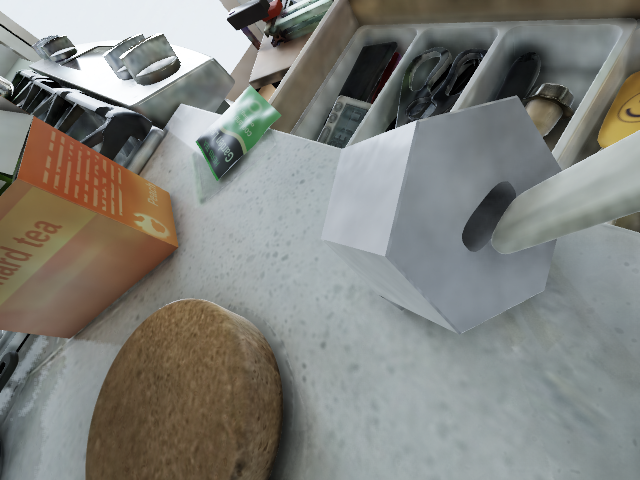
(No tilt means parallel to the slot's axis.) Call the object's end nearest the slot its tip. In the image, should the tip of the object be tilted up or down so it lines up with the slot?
up
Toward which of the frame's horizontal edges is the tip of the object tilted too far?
Toward the bottom edge
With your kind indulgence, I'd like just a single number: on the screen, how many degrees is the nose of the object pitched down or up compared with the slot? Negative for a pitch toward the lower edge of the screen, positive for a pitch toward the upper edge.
-21.3°
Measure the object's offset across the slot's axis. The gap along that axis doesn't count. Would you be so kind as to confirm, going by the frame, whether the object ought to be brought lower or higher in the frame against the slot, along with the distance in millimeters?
Higher, 2 mm
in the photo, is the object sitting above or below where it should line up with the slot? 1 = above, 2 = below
2
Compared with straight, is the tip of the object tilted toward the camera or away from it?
The tip is tilted 10.9° away from the camera.
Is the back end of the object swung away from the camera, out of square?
No
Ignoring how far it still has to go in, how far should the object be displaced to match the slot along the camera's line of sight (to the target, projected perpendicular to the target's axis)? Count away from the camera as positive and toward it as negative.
+2 mm
